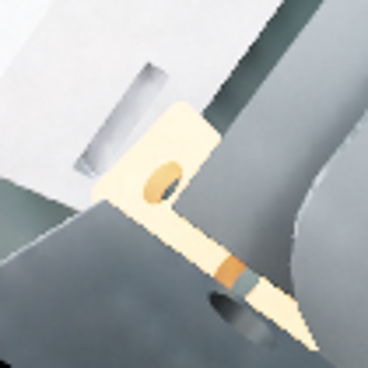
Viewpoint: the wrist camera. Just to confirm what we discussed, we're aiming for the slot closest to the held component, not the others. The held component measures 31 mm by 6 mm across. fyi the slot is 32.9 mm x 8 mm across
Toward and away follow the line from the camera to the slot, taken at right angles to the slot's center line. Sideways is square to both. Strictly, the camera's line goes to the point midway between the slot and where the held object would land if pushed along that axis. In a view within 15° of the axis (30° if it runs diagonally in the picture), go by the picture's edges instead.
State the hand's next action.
Roll the held component 10.4° counterclockwise, as seen from its tail end. Then slide it straight in.
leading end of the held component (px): (143, 149)
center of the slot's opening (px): (121, 121)
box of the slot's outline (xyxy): [70, 60, 171, 180]
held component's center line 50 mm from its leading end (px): (236, 267)
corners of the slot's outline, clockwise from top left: (147, 60), (171, 75), (96, 180), (70, 168)
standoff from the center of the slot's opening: 15 mm
